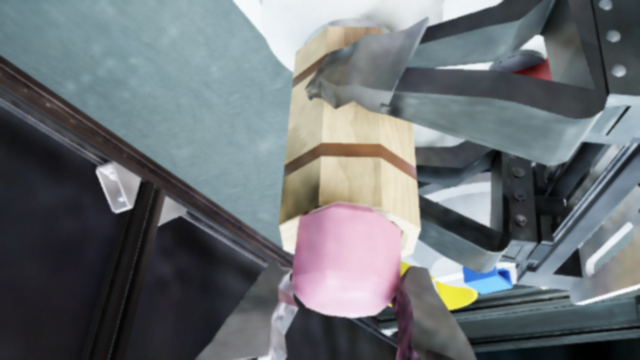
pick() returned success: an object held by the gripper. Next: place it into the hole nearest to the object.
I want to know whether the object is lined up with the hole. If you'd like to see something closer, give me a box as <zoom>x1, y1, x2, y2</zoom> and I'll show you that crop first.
<zoom>210, 10, 520, 320</zoom>
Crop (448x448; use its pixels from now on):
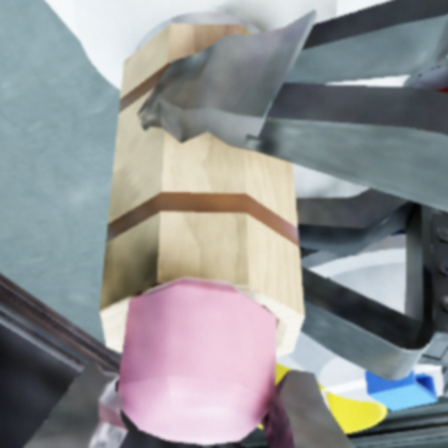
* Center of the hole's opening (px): (199, 333)
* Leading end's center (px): (201, 300)
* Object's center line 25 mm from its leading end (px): (191, 429)
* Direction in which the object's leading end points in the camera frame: [0.10, -0.86, 0.50]
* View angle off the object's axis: 64°
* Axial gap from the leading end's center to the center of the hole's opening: 2 mm
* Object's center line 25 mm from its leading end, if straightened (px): (200, 428)
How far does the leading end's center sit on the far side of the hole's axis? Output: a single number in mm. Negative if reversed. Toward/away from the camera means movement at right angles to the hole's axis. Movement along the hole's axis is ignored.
-18
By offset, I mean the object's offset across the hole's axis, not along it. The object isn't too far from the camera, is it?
No, it isn't.
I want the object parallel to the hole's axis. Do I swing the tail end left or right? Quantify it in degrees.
Right, 3°
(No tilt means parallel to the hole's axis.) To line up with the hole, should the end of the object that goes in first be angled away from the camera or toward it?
away
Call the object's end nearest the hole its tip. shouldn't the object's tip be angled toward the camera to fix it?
no
